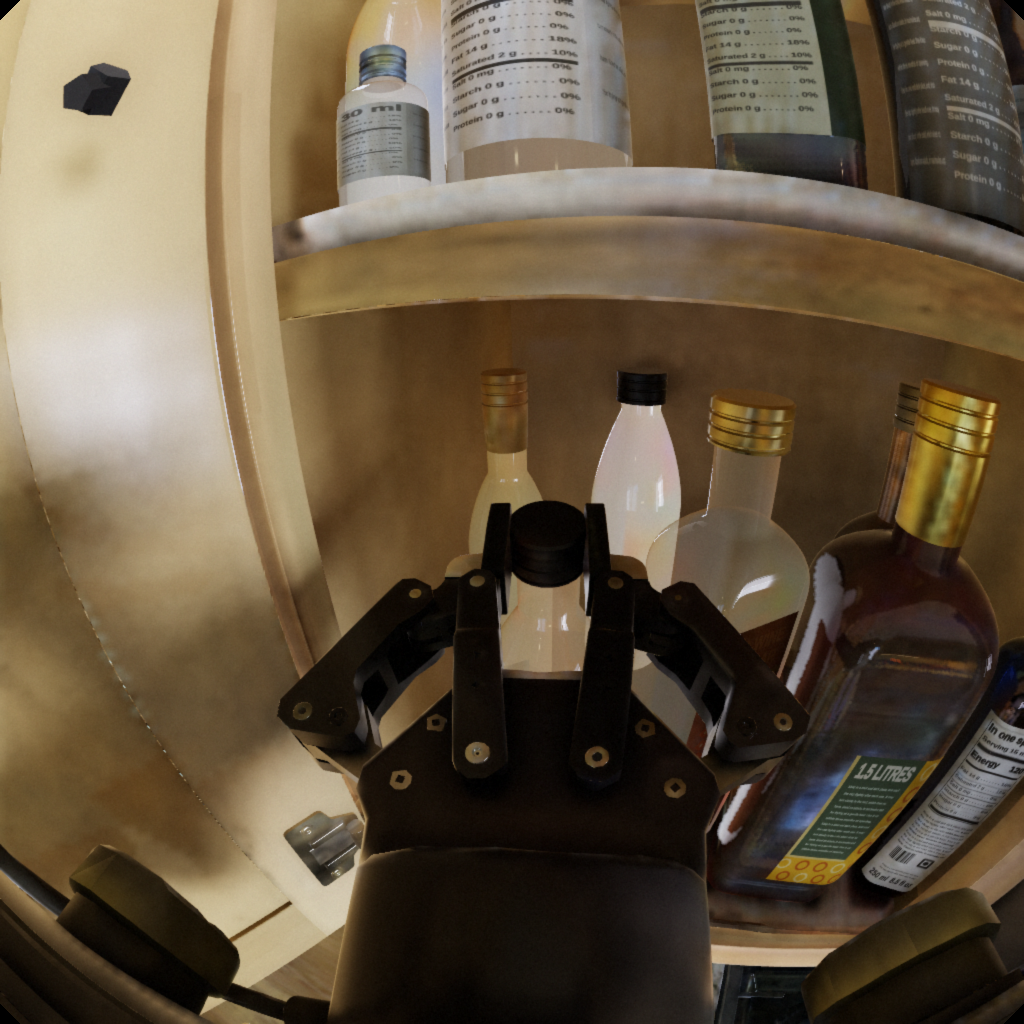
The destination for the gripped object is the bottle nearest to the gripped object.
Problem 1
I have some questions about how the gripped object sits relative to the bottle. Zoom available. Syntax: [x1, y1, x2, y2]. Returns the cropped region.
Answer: [470, 490, 610, 630]
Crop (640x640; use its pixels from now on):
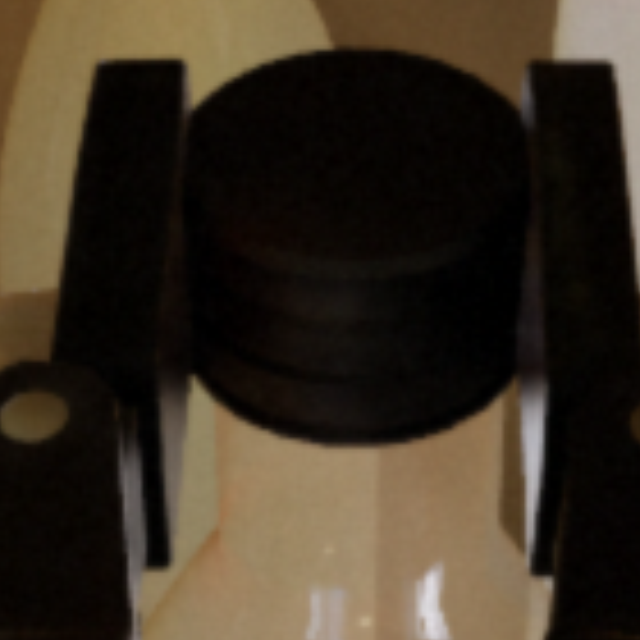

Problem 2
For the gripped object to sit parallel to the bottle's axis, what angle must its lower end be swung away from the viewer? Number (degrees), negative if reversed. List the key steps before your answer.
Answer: Lower end at [355, 325]
10 mm back along its center line: [355, 233]
If it were straight, that would be at [355, 220]
The difference has a component of 11.3 px toward the viewer
At about 5.71 px/mm, that's 11.3 / 5.71 = 2.0 mm
Its upper end leans asin(2.0 / 10) = 12° that way, so its lower end points away from the viewer
Final answer: -12
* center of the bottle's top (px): [358, 373]
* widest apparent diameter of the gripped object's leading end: 351 px
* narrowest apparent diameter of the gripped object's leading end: 234 px
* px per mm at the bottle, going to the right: 11.7
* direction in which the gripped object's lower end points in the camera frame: [0.05, 0.81, 0.59]
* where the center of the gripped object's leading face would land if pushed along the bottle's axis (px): [355, 375]
